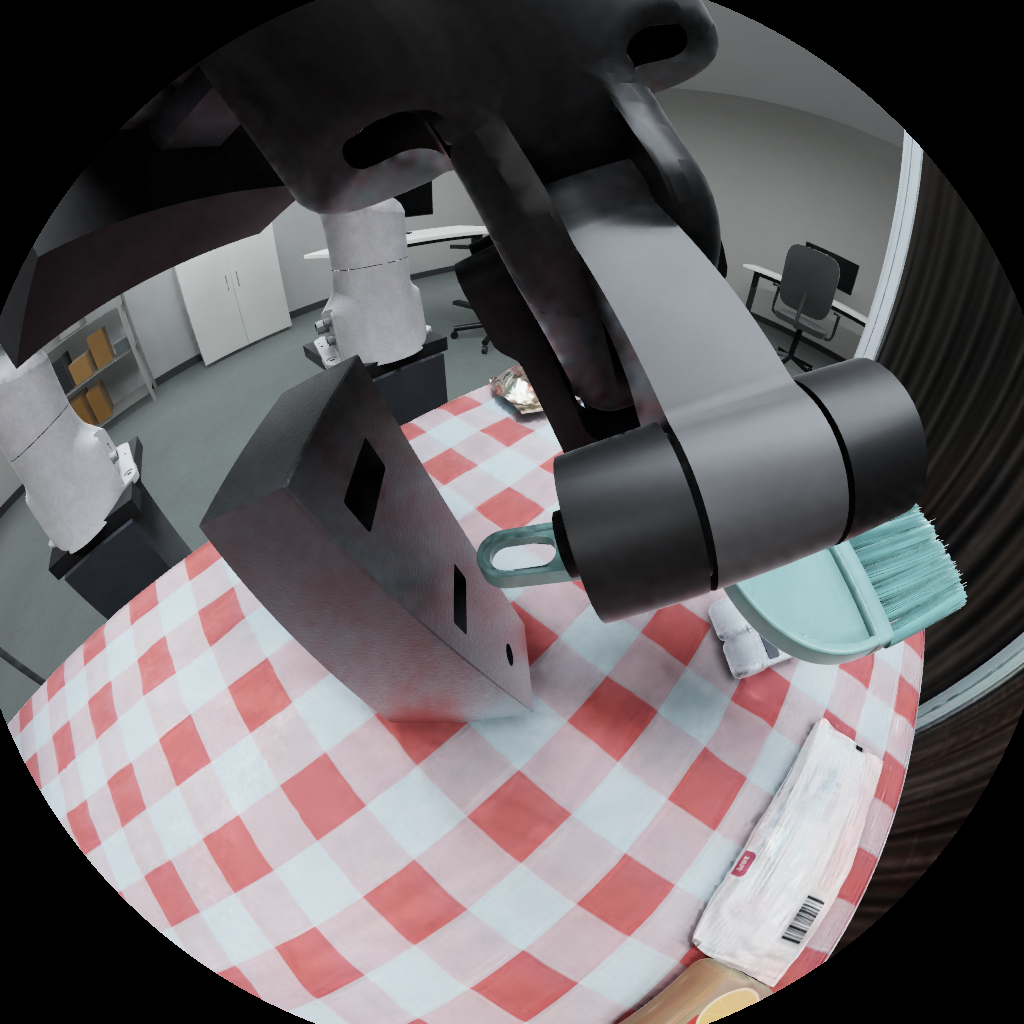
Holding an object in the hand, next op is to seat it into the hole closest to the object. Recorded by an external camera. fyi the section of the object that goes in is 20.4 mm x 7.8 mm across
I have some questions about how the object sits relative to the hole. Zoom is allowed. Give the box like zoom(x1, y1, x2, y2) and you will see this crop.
zoom(410, 490, 640, 720)
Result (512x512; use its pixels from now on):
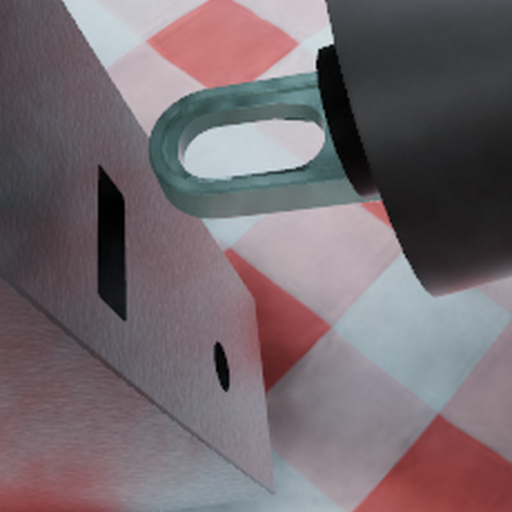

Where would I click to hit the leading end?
[153, 159]

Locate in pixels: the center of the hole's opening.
[112, 242]

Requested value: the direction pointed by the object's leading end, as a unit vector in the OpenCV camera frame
[-0.98, 0.14, 0.12]

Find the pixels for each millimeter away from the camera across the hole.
2.1

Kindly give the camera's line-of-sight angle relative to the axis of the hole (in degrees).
70

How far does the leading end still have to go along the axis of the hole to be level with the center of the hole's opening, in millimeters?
10 mm

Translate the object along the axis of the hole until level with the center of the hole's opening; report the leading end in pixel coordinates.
[92, 174]

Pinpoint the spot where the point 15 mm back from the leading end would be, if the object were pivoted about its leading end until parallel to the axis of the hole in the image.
[246, 137]

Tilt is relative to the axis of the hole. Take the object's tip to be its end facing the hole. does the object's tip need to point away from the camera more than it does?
yes

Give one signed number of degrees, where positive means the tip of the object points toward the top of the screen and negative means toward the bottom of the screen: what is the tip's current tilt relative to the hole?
6

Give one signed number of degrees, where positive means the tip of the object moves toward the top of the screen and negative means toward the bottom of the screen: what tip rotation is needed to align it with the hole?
-6

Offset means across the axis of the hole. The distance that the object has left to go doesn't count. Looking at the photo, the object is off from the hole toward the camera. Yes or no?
Yes
